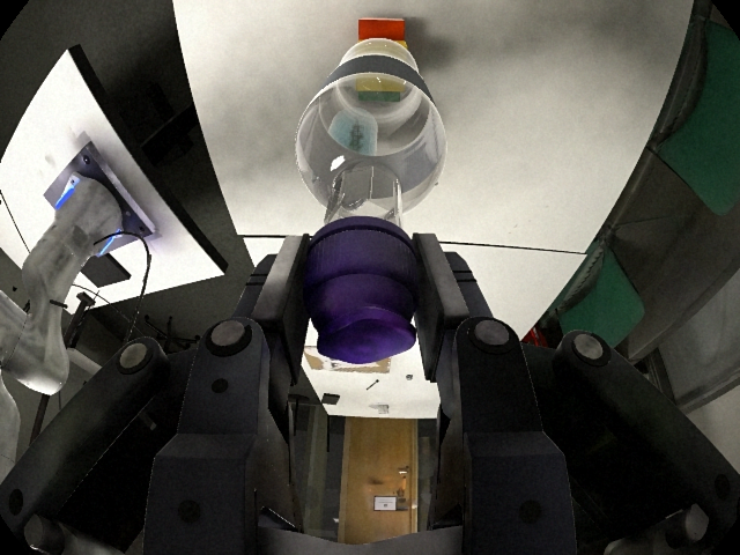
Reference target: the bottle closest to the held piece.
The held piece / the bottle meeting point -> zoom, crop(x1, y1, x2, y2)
crop(240, 130, 490, 380)
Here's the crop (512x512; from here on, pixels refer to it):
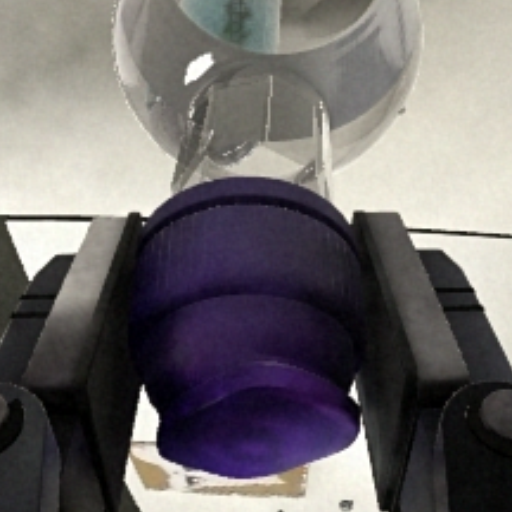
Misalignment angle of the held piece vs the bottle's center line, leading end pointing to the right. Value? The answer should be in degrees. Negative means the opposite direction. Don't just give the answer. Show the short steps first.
Leading end at (247,262)
20 mm back along its center line: (248,381)
If it were straight, that would be at (237,382)
The difference has a component of 11.2 px to the right
At about 8.16 px/mm, that's 11.2 / 8.16 = 1.4 mm
Its tail end leans asin(1.4 / 20) = 4° that way, so its leading end points to the left
Final answer: -4
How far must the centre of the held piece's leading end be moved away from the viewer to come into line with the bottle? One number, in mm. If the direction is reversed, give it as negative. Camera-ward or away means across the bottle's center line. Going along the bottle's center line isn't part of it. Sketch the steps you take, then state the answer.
Leading end at (247,262), bottle at (252,205)
Gap along the axis ≈ 14.9 mm
Pushed straight on, it lands at (253,193)
Its miss has a component of 12.2 px toward the viewer
Scale that way ≈ 4.6 px/mm
Offset = 12.2 / 4.6 = 2.7 mm
Final answer: 2.7
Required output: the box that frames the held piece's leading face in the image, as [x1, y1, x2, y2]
[135, 173, 358, 329]
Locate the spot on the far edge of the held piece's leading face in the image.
(241,329)
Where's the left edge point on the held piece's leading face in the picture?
(133,258)
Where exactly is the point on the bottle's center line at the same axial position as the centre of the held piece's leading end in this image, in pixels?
(247,274)
